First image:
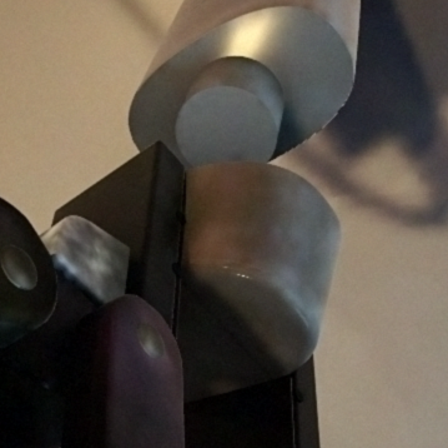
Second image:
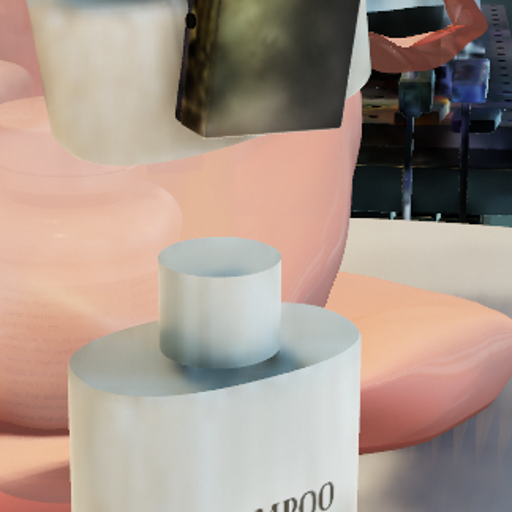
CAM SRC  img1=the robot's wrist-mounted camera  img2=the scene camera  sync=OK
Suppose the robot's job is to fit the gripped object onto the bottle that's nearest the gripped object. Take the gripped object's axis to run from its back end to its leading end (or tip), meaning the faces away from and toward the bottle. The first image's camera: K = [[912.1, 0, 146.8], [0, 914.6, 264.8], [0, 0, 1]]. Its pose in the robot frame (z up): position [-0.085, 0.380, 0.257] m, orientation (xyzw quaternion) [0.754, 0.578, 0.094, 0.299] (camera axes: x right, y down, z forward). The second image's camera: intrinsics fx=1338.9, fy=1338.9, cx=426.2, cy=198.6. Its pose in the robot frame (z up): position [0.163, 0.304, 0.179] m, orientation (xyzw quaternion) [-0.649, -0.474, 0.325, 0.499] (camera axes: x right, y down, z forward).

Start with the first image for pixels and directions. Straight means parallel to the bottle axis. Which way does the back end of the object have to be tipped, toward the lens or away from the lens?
Toward the lens

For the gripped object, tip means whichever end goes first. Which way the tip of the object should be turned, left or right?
It should be turned to the left.

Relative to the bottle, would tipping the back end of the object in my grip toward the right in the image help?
Yes

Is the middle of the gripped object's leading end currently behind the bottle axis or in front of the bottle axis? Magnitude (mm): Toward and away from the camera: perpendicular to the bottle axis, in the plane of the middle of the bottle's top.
6.5 mm behind

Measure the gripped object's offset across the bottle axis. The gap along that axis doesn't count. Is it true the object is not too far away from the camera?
No
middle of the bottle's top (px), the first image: (225, 134)
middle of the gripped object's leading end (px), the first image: (203, 244)
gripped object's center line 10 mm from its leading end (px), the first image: (187, 291)
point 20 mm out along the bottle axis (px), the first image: (208, 190)
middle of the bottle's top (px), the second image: (220, 256)
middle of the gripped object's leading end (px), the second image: (216, 98)
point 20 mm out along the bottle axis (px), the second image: (220, 124)
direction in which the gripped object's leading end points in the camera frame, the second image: [0.04, 0.87, 0.49]
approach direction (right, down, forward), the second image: [-0.05, 0.96, 0.29]
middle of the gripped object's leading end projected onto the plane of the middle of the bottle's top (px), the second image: (216, 271)
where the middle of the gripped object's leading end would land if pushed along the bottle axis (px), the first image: (225, 168)

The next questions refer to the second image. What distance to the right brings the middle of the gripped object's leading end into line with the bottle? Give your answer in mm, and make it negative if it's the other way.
0.6
